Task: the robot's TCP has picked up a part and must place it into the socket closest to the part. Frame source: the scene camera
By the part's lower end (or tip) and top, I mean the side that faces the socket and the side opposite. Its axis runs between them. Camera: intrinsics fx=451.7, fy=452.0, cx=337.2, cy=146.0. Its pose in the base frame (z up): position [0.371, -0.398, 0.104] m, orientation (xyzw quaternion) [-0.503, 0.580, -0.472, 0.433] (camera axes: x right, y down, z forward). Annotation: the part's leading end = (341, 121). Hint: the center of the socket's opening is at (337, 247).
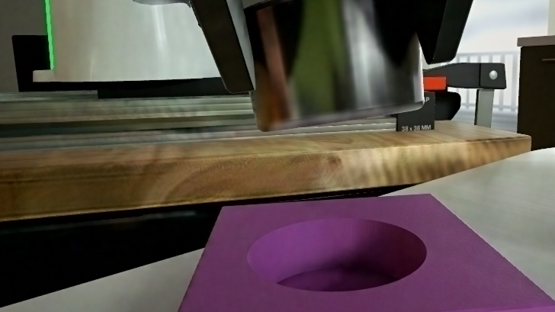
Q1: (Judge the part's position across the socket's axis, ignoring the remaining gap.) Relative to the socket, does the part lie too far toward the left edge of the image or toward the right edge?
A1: It lies too far toward the right edge.

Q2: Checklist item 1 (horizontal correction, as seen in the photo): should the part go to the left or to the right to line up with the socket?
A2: Left

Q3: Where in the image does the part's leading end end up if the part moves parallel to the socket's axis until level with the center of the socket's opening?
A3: (344, 242)

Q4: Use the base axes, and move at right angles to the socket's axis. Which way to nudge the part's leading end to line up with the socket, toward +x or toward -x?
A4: -x

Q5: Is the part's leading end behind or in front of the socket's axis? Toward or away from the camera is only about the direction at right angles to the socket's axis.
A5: behind

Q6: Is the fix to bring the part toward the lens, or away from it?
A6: Toward the lens, 4 mm.

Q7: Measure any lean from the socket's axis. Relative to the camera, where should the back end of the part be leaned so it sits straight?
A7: Toward the camera

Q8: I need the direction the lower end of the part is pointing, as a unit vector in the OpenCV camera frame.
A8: [0.14, 0.99, 0.07]

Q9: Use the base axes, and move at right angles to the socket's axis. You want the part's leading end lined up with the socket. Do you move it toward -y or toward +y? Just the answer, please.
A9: +y

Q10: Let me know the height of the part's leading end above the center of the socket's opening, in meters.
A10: 0.037

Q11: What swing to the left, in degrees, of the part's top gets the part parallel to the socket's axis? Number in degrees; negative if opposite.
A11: -7

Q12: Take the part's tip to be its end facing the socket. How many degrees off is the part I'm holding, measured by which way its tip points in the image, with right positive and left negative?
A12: 7°

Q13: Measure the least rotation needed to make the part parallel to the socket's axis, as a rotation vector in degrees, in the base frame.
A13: [6, -7, 0]

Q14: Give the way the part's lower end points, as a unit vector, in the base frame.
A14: [-0.12, -0.10, -0.99]
